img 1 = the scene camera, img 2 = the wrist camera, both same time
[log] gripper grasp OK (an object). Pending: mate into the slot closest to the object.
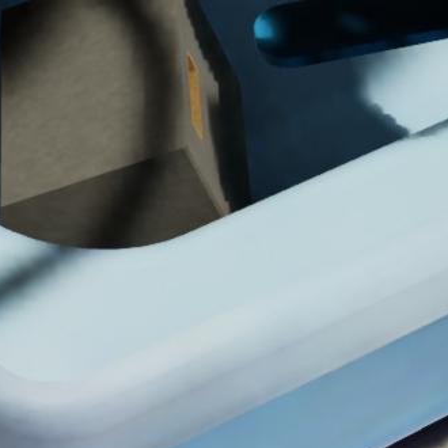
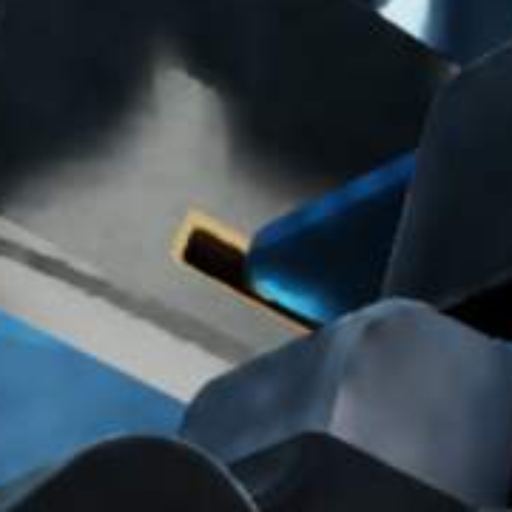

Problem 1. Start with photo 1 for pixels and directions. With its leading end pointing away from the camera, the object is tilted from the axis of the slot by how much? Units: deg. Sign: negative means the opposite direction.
-12
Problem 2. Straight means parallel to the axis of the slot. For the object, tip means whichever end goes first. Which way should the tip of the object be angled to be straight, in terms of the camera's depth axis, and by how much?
Away from the camera, 12°
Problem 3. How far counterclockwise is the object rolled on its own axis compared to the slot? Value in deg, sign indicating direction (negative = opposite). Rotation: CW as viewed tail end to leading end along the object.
-1
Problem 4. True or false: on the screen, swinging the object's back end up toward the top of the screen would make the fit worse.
False
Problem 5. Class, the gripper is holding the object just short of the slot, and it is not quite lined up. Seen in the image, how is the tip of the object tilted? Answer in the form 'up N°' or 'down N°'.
up 8°
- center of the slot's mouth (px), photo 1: [194, 94]
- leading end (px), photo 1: [255, 41]
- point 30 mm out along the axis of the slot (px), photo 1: [359, 40]
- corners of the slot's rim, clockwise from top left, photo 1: [187, 53], [197, 71], [202, 136], [192, 118]
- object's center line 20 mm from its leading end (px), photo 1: [370, 19]
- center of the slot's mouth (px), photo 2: [265, 279]
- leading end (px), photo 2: [294, 297]
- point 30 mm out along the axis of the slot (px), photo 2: [468, 268]
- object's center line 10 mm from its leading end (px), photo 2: [363, 264]
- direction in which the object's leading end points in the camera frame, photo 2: [-0.57, 0.31, 0.76]
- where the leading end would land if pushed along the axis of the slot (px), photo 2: [216, 300]
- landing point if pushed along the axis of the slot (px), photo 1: [185, 64]
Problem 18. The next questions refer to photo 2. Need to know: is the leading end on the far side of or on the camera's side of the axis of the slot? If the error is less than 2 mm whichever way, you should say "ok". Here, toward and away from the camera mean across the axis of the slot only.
camera's side
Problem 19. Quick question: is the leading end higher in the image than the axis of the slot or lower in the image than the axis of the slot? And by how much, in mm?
1.7 mm lower
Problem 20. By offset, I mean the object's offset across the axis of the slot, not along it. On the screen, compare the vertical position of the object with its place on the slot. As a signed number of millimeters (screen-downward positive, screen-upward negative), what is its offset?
+1.7 mm
